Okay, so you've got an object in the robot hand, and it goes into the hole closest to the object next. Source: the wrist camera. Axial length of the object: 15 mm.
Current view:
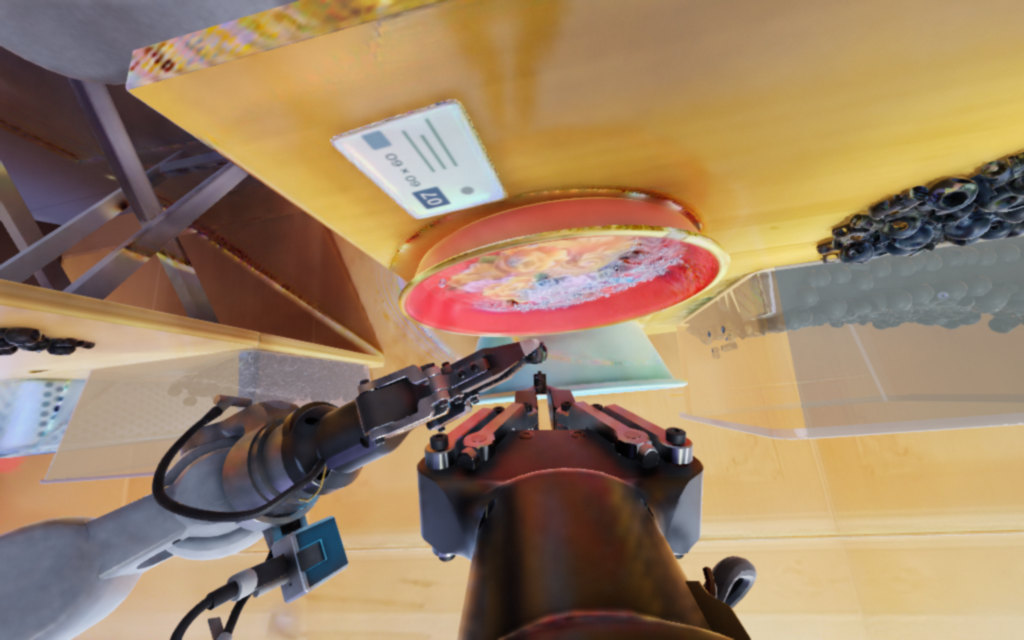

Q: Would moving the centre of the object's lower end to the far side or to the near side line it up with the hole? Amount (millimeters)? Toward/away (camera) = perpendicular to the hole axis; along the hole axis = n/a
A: Can't tell exactly from this view: probably between 2.0 mm to the far side and 29.0 mm to the far side. I'd look again from closer, or from another side.
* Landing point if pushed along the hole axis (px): (538, 361)
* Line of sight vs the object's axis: 82°
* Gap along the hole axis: 6.2 mm
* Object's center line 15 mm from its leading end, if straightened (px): (542, 394)
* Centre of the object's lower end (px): (539, 371)
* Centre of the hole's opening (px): (535, 363)
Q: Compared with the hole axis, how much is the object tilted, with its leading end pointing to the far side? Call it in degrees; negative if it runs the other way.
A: +3
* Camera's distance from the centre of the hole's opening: 24.0 cm
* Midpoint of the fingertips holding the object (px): (540, 387)
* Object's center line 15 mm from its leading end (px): (540, 394)
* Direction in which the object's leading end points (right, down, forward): [-0.03, -0.96, 0.28]
